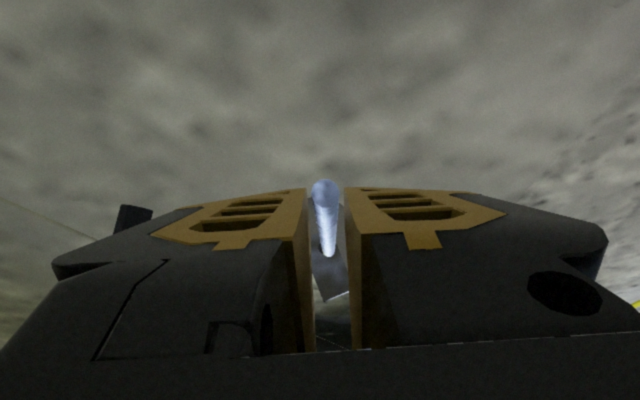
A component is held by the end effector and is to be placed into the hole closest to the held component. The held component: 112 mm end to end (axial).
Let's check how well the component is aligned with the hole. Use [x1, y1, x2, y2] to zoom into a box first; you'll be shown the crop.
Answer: [280, 200, 380, 300]
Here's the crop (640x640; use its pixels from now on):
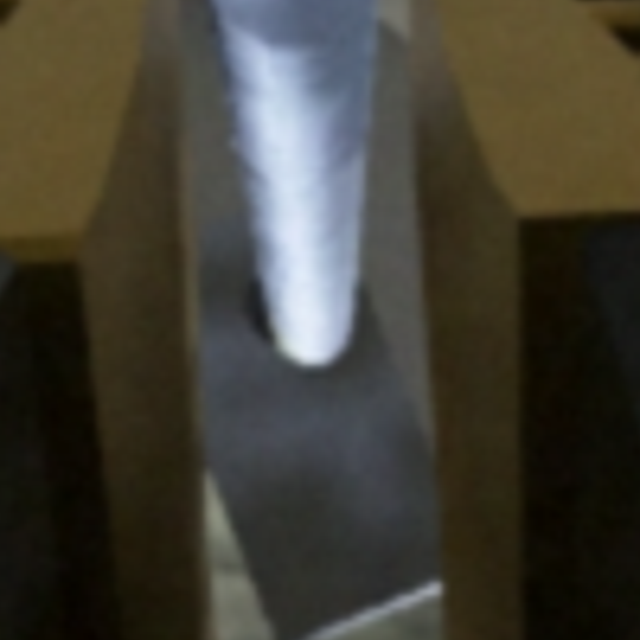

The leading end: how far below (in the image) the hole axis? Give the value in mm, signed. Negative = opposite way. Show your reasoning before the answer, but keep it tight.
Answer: Leading end at (311, 323), hole at (282, 305)
Gap along the axis ≈ 32.6 mm
Pushed straight in, it lands at (314, 334)
Its miss has a component of 28.8 px down in the image
Scale that way ≈ 11.32 px/mm
Offset = 28.8 / 11.32 = 2.5 mm
So: 2.5

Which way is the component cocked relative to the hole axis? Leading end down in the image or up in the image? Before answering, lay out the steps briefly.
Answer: Leading end at (311, 323)
50 mm back along its center line: (304, 225)
If it were straight, that would be at (302, 295)
The difference has a component of 69.8 px up in the image
At about 17.68 px/mm, that's 69.8 / 17.68 = 3.9 mm
Its tail end leans asin(3.9 / 50) = 4° that way, so its leading end points down in the image
So: Down

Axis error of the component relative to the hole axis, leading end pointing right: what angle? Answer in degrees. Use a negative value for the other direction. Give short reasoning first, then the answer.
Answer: Leading end at (311, 323)
50 mm back along its center line: (304, 225)
If it were straight, that would be at (302, 295)
The difference has a component of 2.1 px right
At about 17.62 px/mm, that's 2.1 / 17.62 = 0.1 mm
Its tail end leans asin(0.1 / 50) = 0° that way
So: 0
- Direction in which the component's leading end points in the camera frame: [0.03, 0.24, 0.97]
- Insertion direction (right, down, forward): [0.03, 0.16, 0.99]
